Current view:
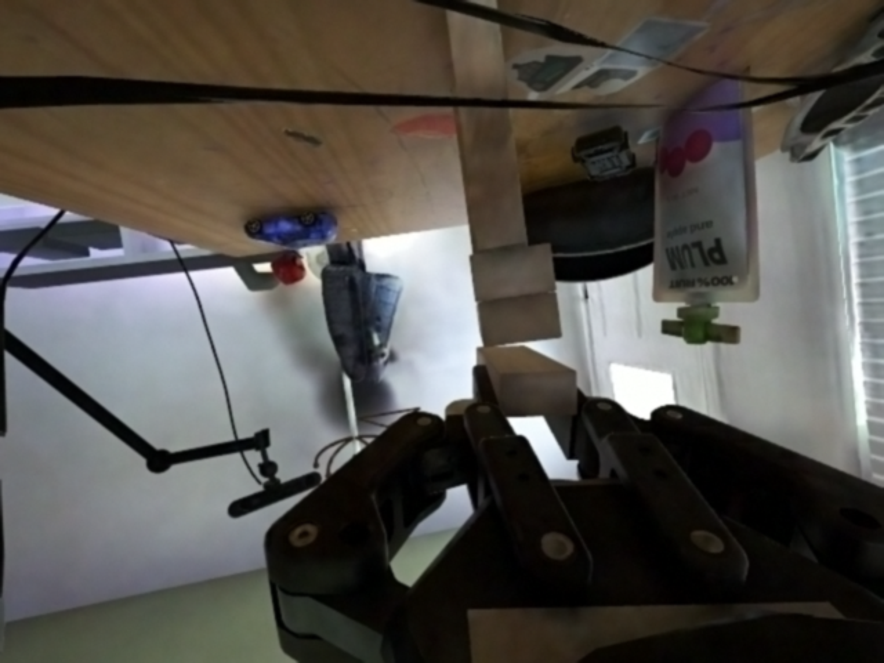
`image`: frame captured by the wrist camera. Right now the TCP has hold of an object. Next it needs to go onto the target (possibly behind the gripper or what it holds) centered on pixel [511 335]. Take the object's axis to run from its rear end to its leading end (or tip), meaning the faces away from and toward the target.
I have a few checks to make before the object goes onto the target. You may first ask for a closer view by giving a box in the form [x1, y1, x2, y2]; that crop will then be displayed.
[460, 290, 610, 440]
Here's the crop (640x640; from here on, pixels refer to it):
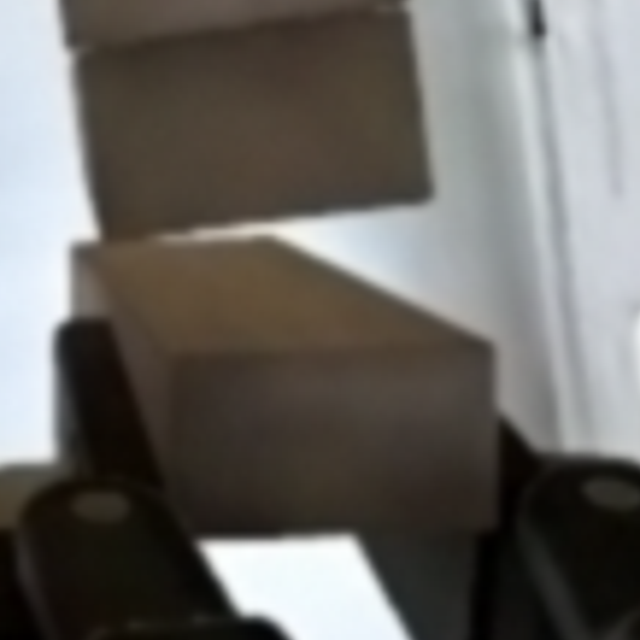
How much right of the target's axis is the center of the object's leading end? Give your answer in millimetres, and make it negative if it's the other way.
0.4
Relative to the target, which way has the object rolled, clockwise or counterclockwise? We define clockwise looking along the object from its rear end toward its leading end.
clockwise
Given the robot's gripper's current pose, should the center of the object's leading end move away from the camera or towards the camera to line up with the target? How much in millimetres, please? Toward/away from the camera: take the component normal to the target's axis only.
Hard to tell from this view: probably between 19.0 mm towards and 12.0 mm away. I'd look again from closer, or from another side.
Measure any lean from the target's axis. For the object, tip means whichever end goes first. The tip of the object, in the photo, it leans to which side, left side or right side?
right
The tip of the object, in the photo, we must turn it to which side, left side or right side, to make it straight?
left
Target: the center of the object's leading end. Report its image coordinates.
[235, 280]
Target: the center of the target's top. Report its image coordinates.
[219, 193]
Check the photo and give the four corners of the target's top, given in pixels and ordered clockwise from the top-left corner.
[81, 187], [298, 158], [443, 204], [95, 249]
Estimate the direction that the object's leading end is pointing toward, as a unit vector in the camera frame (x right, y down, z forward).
[-0.03, -1.00, -0.07]
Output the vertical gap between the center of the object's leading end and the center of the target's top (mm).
8.5
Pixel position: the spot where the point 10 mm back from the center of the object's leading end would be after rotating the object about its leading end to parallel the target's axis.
[248, 382]
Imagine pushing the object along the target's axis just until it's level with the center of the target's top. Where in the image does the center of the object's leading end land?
[223, 193]
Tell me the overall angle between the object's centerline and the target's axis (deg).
6
